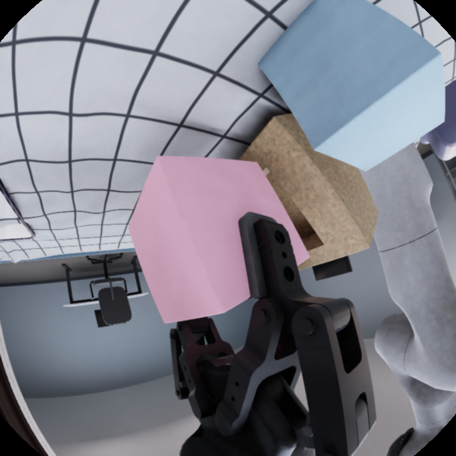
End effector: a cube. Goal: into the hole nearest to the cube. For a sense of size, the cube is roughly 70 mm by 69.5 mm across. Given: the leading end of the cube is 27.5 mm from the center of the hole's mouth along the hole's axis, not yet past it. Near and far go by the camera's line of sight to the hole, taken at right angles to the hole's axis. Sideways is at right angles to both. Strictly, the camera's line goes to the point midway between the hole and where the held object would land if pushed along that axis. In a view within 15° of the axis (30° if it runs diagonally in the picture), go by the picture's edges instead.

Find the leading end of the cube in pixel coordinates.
[248, 231]
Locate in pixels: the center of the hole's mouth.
[268, 224]
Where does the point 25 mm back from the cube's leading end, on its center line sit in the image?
[223, 238]
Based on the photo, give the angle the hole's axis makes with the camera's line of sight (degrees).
47
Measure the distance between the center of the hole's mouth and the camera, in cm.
17.0 cm
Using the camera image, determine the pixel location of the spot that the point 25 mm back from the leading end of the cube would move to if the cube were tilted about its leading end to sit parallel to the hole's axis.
[225, 251]
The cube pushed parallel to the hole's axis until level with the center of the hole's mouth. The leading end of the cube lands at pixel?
[269, 213]
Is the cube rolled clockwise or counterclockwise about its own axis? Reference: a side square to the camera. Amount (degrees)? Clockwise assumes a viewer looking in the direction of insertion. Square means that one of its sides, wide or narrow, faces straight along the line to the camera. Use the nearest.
15° counterclockwise
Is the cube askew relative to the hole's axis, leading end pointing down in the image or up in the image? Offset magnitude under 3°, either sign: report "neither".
down
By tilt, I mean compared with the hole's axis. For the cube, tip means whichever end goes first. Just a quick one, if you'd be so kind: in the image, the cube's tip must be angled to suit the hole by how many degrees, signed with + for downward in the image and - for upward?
-16°
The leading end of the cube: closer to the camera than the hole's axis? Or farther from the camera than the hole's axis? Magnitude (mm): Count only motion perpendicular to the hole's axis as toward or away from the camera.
9.2 mm closer
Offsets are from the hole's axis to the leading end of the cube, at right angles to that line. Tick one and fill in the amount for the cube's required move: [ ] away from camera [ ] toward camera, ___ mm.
Away from camera, 9.2 mm
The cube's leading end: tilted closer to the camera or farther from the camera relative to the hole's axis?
farther
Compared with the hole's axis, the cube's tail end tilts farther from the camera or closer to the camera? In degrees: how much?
14° closer
